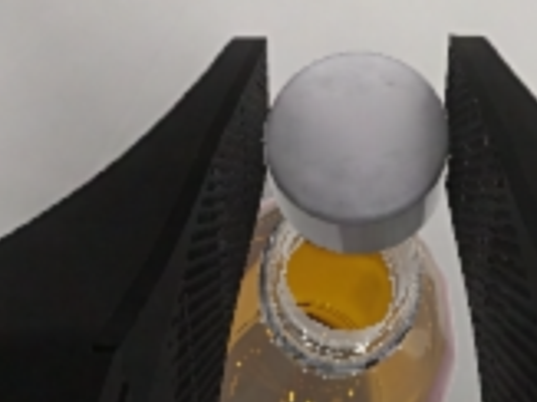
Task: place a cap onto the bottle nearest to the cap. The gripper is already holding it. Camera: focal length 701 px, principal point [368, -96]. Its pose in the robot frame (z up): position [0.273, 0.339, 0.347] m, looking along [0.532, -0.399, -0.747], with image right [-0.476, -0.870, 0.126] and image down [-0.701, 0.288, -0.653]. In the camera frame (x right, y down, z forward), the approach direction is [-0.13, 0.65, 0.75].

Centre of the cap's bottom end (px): [358, 163]
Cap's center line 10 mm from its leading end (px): [357, 134]
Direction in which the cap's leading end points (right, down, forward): [0.01, 0.73, 0.69]
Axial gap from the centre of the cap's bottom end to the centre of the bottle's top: 7.6 mm
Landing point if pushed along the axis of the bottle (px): [353, 179]

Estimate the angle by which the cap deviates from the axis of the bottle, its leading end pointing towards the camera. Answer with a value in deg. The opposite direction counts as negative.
3

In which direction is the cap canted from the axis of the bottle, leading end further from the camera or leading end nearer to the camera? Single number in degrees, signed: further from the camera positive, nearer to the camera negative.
-3

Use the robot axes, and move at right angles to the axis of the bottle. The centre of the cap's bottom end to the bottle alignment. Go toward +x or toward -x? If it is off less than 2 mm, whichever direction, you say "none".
-x

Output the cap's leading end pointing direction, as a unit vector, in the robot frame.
[-0.15, -0.08, -0.99]

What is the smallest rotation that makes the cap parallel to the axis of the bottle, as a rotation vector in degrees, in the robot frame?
[4, -9, 0]

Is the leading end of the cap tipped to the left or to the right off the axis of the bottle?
Right

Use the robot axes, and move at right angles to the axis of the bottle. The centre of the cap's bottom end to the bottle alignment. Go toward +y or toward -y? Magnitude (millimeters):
6.5 mm +y

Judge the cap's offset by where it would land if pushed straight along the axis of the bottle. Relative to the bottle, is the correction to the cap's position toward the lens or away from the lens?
Toward the lens

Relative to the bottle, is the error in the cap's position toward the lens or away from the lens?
Away from the lens
